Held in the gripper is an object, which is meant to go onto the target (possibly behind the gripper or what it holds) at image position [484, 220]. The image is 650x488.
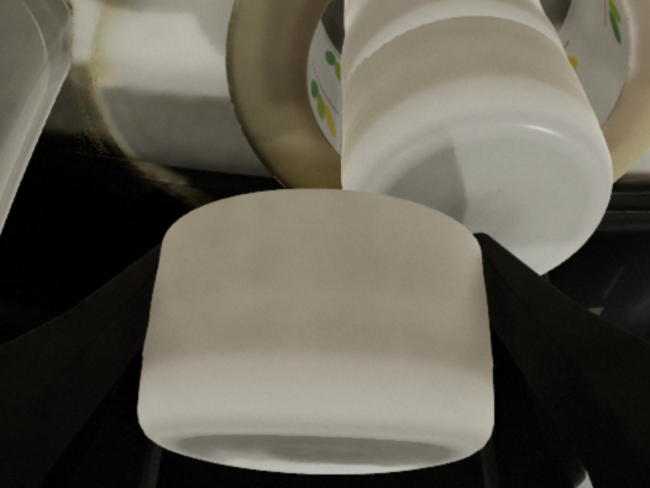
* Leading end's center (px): x=321, y=271
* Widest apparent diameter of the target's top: 264 px
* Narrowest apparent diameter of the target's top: 175 px
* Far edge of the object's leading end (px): x=340, y=324
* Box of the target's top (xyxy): [350, 115, 611, 298]
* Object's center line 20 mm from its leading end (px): x=316, y=385
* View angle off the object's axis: 65°
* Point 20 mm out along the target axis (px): x=501, y=307
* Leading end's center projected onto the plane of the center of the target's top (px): x=323, y=217
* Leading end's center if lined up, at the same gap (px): x=494, y=273
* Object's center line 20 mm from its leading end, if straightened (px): x=315, y=374

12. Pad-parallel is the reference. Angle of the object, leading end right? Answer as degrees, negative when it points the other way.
1

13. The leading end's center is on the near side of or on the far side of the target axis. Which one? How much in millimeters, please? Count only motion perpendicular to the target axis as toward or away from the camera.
4.8 mm to the near side

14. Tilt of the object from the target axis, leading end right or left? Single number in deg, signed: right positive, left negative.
1

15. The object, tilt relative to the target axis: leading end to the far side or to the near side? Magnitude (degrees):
13° to the near side

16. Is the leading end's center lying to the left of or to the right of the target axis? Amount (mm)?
29.3 mm left
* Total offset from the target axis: 29.7 mm
